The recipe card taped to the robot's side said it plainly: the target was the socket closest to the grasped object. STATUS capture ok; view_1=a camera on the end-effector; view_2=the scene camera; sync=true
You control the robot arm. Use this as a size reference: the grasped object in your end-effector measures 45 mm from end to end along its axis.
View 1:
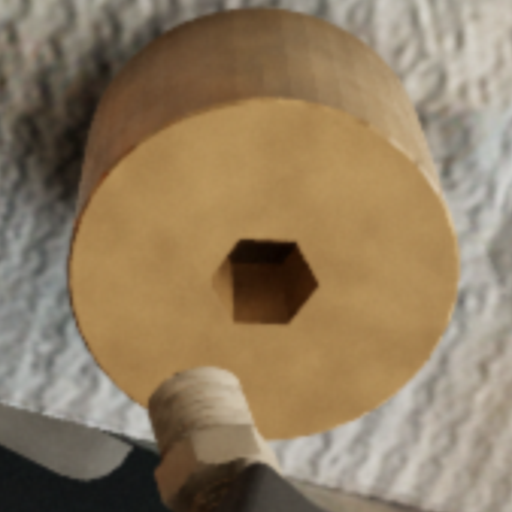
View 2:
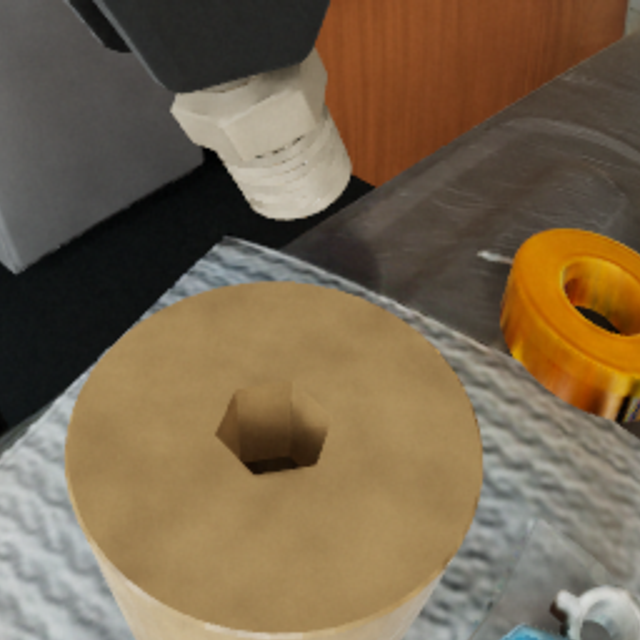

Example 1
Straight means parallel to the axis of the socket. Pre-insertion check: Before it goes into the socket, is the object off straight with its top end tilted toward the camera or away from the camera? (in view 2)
Its top end is tilted 11.3° toward the camera.

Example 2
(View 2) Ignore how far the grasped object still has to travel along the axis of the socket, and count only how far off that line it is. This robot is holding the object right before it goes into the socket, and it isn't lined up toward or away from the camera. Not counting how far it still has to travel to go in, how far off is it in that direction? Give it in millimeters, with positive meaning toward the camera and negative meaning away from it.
-10.8 mm

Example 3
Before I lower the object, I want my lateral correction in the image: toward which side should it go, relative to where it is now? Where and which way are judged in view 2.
The left.

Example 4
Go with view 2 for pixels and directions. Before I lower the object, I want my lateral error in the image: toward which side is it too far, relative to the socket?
The right.

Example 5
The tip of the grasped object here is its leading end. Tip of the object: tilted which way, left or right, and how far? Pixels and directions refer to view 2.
18.9° to the right

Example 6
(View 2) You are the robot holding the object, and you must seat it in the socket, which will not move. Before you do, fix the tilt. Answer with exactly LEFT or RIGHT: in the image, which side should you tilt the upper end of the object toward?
RIGHT

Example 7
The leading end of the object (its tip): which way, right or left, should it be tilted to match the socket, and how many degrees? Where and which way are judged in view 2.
Left, 18.9°
